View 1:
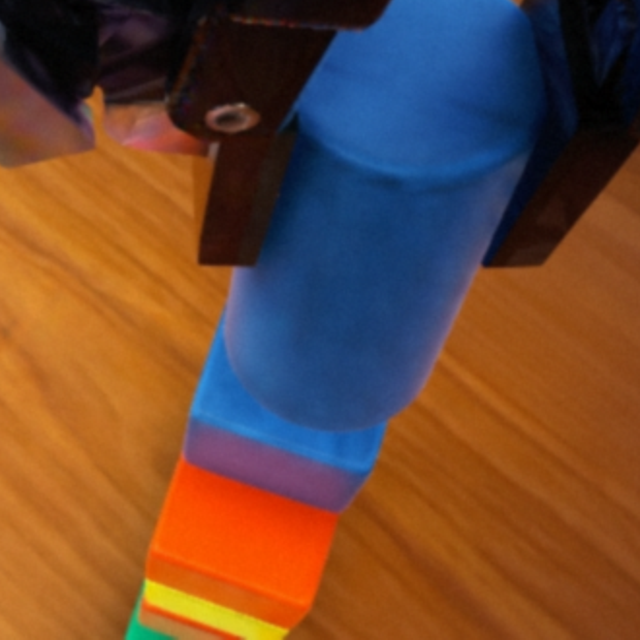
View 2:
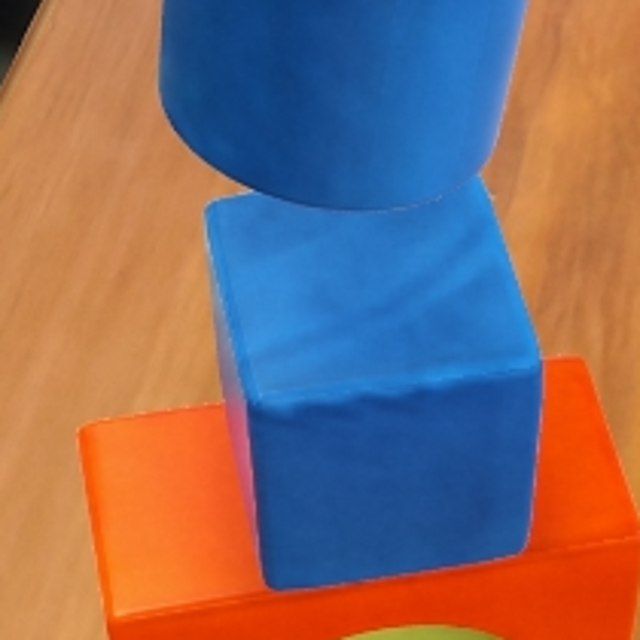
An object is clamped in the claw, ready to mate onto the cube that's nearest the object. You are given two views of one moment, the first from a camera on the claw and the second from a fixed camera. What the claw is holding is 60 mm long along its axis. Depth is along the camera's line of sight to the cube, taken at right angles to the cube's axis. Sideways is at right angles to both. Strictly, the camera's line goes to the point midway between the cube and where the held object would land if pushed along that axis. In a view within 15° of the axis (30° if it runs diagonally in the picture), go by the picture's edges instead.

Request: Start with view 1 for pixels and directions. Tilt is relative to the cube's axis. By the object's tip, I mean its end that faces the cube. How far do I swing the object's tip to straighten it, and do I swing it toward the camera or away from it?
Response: 9°, away from the camera
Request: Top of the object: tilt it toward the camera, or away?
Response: Toward
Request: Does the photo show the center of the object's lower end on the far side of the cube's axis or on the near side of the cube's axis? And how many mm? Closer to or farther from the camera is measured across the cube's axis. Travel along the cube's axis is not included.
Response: Near side, 3 mm
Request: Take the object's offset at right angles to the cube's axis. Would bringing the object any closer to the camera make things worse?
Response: Yes
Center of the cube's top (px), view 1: (305,360)
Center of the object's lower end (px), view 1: (328,337)
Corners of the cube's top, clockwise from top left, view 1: (242,250), (422,306), (373,478), (186,415)
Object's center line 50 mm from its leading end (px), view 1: (394,125)
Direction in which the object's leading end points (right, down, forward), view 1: [0.02, 0.52, 0.85]
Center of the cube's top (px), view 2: (369,275)
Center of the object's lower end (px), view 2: (330,109)
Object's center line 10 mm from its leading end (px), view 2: (342,9)
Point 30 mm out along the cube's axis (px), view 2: (362,16)
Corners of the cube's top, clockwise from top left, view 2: (198,191), (480,156), (550,363), (245,407)
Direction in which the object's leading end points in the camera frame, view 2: [-0.19, 0.60, 0.78]
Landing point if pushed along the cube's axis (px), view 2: (338,289)
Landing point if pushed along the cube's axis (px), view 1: (308,382)
